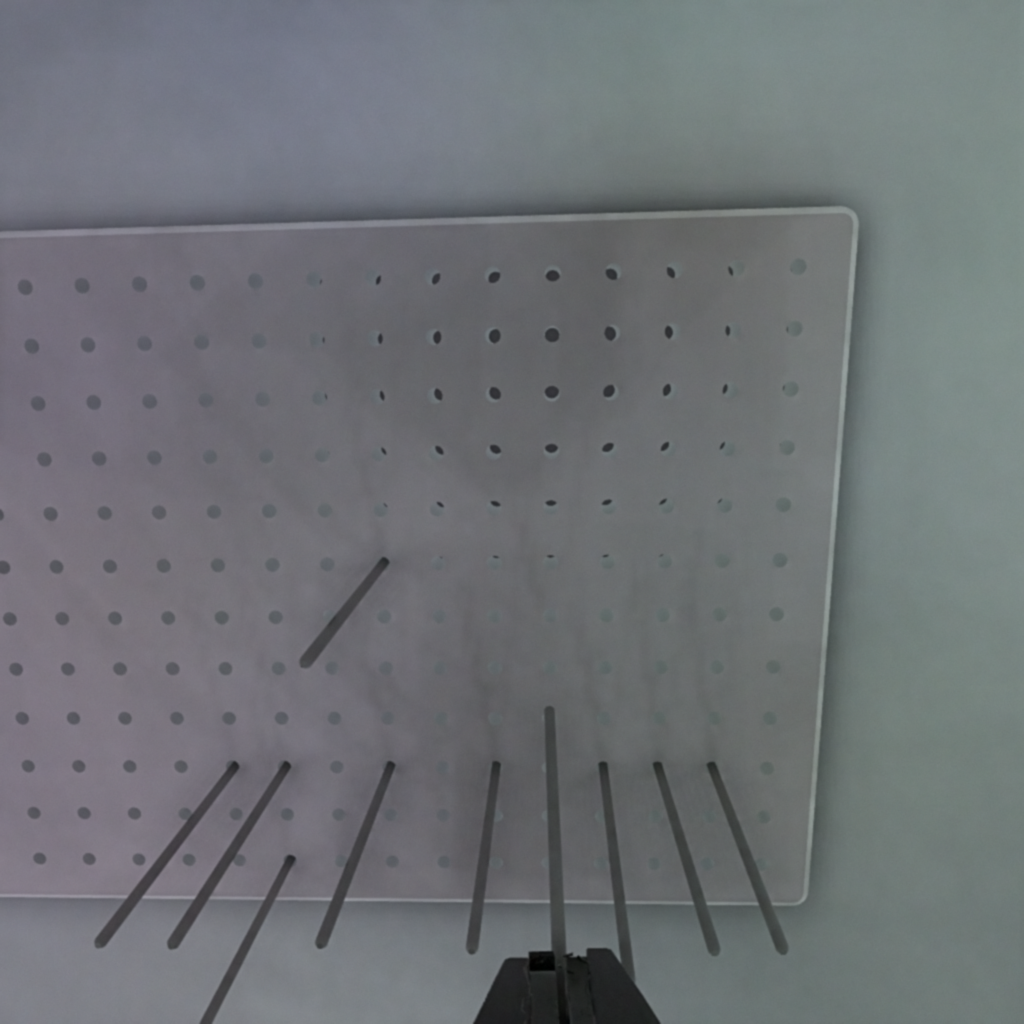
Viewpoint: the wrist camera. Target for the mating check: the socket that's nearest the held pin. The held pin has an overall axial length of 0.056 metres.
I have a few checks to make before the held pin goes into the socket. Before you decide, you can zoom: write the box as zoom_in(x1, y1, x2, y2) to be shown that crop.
zoom_in(430, 620, 670, 860)
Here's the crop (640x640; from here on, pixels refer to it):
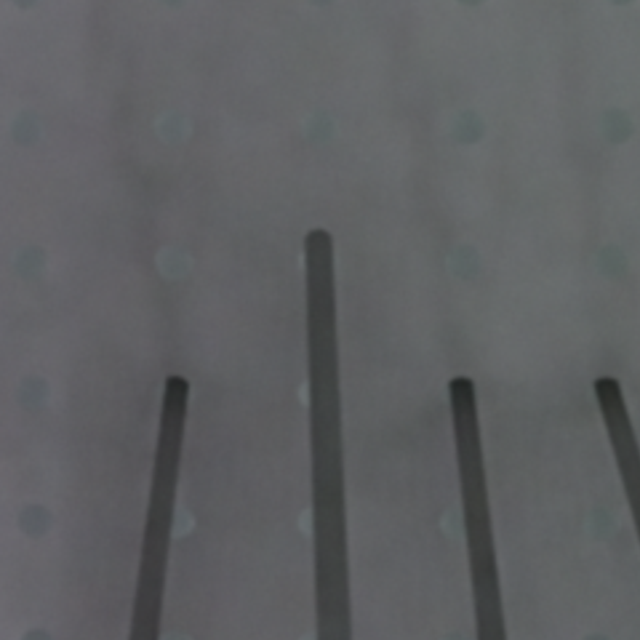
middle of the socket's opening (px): [319, 127]
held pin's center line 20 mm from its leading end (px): [327, 473]
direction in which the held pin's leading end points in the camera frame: [0.02, -0.40, 0.92]
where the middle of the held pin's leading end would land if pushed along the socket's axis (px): [318, 132]
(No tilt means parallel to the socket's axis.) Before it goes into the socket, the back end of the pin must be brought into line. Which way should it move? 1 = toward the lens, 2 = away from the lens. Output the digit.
1
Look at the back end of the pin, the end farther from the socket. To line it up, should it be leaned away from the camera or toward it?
Toward it
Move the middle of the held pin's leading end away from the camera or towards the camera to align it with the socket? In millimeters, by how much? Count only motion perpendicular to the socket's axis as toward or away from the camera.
0 mm
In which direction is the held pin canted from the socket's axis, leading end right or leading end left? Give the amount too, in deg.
1 degree left
